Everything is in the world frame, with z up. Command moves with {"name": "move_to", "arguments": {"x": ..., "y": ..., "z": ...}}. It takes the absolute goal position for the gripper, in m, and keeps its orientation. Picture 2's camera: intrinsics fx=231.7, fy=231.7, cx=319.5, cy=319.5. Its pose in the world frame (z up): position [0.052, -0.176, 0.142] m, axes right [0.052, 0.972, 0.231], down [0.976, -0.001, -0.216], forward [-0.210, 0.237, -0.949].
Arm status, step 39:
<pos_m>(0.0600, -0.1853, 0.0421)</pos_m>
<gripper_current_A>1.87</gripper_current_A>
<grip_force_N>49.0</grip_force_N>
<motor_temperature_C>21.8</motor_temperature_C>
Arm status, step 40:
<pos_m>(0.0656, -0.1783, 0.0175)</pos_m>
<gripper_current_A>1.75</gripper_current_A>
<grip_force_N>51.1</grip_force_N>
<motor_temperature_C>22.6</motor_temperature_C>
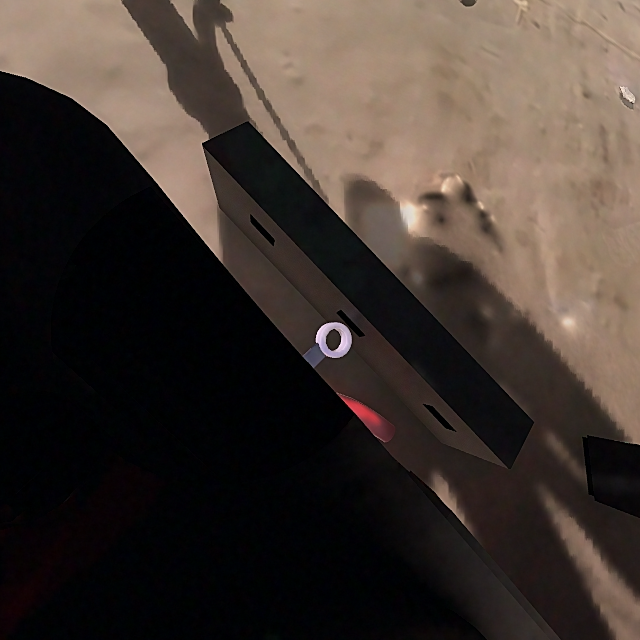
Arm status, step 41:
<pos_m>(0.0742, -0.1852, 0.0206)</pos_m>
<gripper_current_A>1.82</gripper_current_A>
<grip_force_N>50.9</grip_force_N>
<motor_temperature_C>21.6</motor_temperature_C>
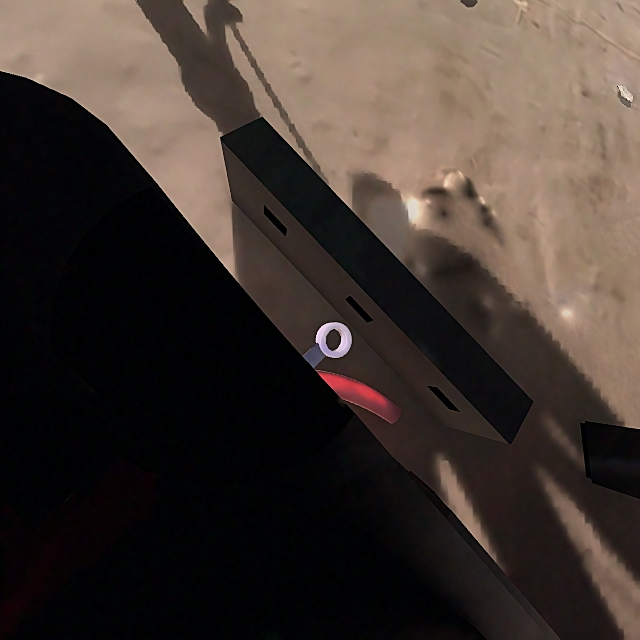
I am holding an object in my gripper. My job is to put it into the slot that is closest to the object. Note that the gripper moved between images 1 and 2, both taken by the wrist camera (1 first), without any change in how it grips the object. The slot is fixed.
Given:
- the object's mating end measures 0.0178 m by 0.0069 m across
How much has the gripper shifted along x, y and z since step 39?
(0.0142, 0.0001, -0.0215)

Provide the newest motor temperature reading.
21.6 C
